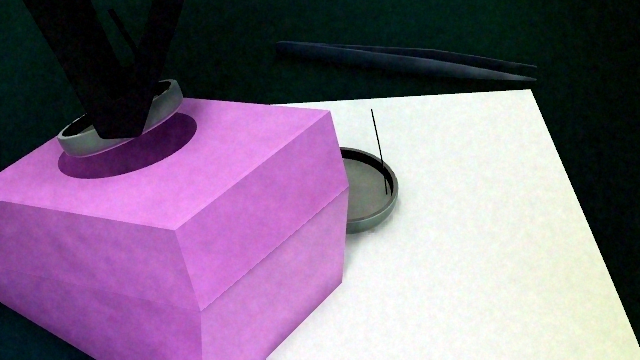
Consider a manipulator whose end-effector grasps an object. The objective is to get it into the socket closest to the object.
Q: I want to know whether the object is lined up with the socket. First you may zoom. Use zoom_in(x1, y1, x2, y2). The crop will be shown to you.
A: zoom_in(0, 0, 250, 250)
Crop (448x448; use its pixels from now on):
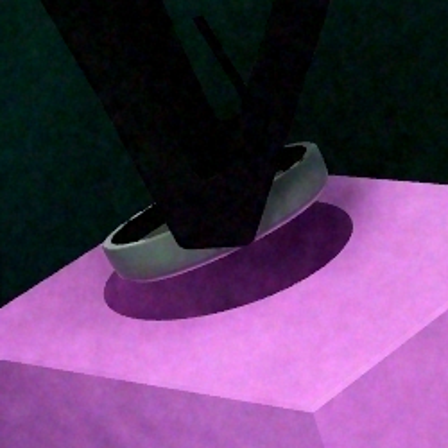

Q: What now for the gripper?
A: Tilt the object's back end 8.3° to the right and 11.0° toward the viewer, pivoting on its leading end. Shift the object 6.5 mm away from the viewer. Then slide it straight in.
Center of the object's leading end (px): (228, 233)
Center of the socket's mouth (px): (228, 257)
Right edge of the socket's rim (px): (351, 218)
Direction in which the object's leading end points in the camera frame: [0.40, 0.87, 0.27]
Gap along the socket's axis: 7.7 mm
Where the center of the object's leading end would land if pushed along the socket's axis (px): (239, 266)
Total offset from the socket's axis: 6.6 mm
